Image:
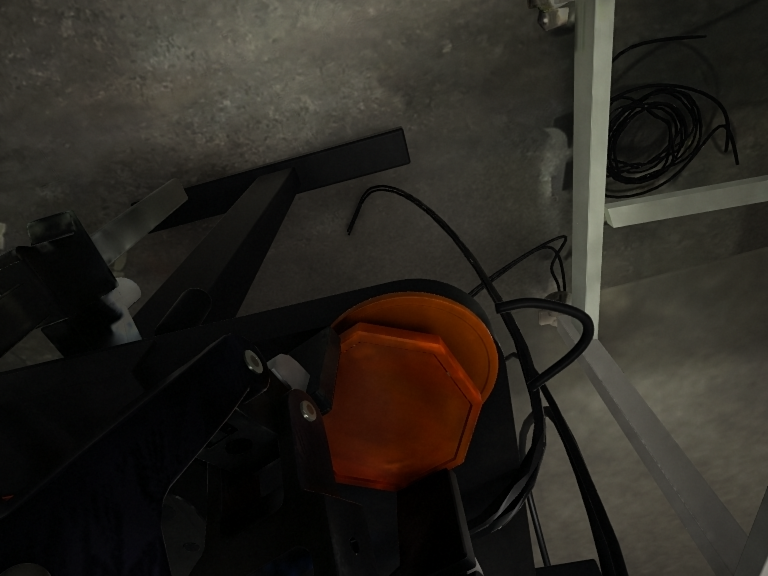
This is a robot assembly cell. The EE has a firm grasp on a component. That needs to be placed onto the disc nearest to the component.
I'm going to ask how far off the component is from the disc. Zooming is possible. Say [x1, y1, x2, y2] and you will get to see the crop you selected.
[120, 126, 570, 576]
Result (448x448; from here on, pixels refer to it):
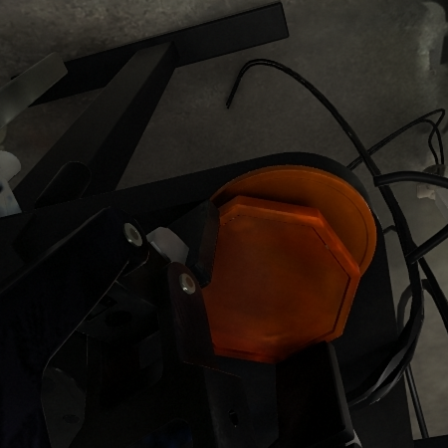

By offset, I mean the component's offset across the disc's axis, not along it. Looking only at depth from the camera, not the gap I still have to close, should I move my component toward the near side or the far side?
Toward the near side.

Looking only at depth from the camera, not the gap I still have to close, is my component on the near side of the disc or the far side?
It's on the far side.

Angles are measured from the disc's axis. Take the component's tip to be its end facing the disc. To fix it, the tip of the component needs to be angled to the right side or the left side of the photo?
It needs to be angled to the left side.

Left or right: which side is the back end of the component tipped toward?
Left

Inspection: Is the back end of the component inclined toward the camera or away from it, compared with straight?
The back end is inclined 7° toward the camera.

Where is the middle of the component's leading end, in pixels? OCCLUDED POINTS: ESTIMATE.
[261, 279]

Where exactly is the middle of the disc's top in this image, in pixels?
[284, 248]

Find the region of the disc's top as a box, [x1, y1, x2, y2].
[192, 171, 376, 311]

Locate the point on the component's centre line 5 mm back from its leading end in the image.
[261, 288]

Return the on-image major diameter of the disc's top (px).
185

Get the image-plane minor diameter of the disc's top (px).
139

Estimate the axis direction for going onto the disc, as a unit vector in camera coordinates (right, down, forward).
[-0.02, -0.50, 0.87]

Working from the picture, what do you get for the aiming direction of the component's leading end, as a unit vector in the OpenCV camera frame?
[0.03, -0.39, 0.92]

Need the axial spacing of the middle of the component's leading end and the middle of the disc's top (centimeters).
0.84

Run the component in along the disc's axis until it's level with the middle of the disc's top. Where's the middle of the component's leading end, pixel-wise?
[261, 262]

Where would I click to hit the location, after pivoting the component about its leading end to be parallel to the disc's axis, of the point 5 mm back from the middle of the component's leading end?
[261, 290]
